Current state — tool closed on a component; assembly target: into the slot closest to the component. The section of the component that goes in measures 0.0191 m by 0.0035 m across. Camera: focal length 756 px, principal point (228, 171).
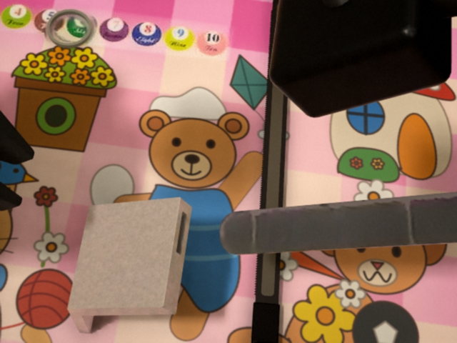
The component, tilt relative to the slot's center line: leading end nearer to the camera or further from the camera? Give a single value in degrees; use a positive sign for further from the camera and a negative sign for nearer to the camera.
+1
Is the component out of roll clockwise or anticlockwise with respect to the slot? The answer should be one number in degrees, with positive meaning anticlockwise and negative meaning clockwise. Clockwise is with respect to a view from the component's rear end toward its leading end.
+15
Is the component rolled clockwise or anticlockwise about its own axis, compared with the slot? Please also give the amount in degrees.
Anticlockwise, 15 deg
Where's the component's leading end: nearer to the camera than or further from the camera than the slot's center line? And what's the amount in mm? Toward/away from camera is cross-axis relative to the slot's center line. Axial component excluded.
Further, 2.1 mm
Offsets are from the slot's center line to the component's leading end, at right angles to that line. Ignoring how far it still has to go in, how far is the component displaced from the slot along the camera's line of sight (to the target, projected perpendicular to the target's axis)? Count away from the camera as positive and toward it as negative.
+2.1 mm
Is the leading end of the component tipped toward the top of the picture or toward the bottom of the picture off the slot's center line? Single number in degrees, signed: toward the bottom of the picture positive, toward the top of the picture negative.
0
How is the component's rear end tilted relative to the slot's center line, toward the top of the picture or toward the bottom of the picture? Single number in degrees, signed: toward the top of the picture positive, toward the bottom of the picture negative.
0
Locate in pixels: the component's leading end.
(221, 233)
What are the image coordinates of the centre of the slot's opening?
(181, 232)
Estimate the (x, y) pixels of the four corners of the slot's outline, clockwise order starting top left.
(182, 211), (187, 214), (180, 255), (176, 251)
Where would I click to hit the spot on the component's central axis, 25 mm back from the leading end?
(272, 230)
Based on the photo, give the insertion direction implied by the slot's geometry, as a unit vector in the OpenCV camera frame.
[-0.89, 0.10, 0.44]
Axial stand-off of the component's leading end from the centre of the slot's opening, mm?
19.0 mm
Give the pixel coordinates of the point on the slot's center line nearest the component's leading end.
(218, 230)
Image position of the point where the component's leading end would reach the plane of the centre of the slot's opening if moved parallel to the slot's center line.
(184, 236)
